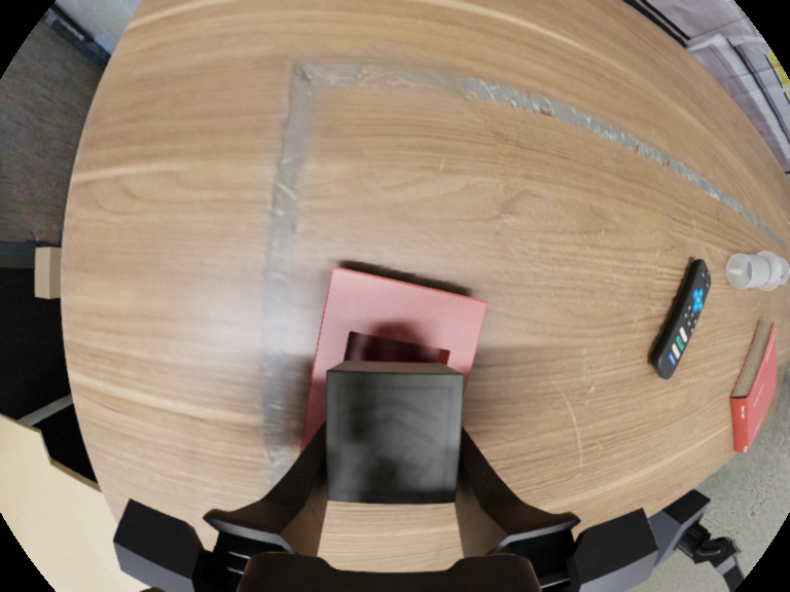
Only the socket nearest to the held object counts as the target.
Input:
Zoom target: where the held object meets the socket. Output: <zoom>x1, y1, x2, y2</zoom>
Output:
<zoom>210, 230, 490, 510</zoom>
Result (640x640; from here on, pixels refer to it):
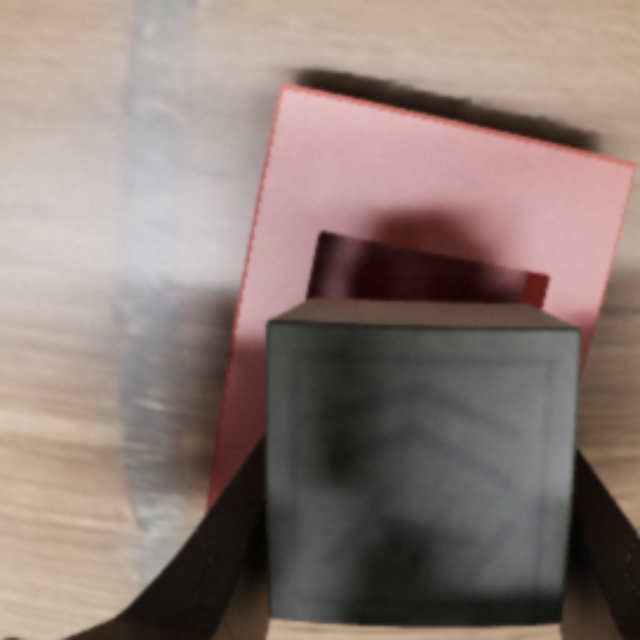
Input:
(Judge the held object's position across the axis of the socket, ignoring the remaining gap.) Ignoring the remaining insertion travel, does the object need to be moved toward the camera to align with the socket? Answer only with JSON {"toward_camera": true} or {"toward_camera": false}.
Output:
{"toward_camera": true}
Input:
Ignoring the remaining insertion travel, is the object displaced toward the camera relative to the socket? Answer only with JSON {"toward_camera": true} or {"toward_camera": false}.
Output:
{"toward_camera": false}
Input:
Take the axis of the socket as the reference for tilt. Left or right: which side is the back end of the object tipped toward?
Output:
Left
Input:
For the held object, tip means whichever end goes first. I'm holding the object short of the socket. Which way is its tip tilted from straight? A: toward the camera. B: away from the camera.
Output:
B
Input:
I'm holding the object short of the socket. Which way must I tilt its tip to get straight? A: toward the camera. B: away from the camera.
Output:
A
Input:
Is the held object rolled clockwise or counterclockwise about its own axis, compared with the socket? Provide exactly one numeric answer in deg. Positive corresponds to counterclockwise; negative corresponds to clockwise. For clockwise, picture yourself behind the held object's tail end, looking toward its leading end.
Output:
+10
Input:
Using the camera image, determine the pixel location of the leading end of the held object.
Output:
[416, 416]
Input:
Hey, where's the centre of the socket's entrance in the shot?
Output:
[410, 372]
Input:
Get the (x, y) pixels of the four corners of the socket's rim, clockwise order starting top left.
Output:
[319, 230], [550, 275], [490, 489], [275, 458]
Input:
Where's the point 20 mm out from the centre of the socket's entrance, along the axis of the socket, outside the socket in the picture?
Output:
[420, 406]
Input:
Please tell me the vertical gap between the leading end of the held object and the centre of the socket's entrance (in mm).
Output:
8
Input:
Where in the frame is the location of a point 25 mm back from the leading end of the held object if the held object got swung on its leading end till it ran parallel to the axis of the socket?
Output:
[431, 468]
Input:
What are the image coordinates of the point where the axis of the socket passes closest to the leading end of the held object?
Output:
[414, 385]
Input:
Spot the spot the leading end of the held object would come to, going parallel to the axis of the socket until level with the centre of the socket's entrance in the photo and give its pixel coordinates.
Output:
[413, 402]
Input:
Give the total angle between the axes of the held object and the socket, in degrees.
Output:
13
